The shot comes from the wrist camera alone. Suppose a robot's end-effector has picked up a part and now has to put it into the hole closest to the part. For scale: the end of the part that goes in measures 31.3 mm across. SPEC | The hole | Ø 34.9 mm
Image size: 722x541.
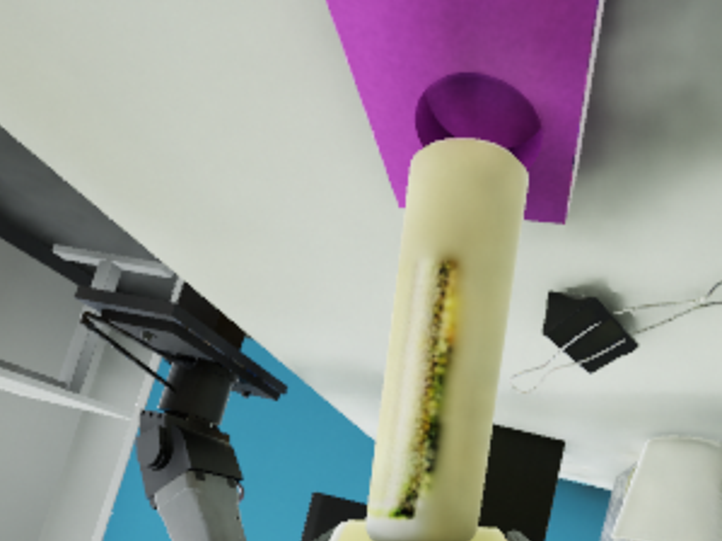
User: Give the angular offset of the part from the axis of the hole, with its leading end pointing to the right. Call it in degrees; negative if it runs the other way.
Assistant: -9
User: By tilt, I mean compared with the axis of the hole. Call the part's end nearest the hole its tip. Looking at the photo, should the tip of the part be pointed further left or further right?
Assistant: It should be pointed further right.
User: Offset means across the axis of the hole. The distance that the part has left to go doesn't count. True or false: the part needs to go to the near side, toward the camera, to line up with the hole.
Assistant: False
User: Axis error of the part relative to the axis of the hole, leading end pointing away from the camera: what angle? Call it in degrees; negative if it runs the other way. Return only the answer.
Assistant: -13
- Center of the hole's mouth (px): [477, 134]
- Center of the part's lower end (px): [467, 166]
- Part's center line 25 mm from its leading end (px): [458, 265]
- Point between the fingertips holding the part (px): [424, 524]
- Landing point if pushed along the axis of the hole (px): [477, 126]
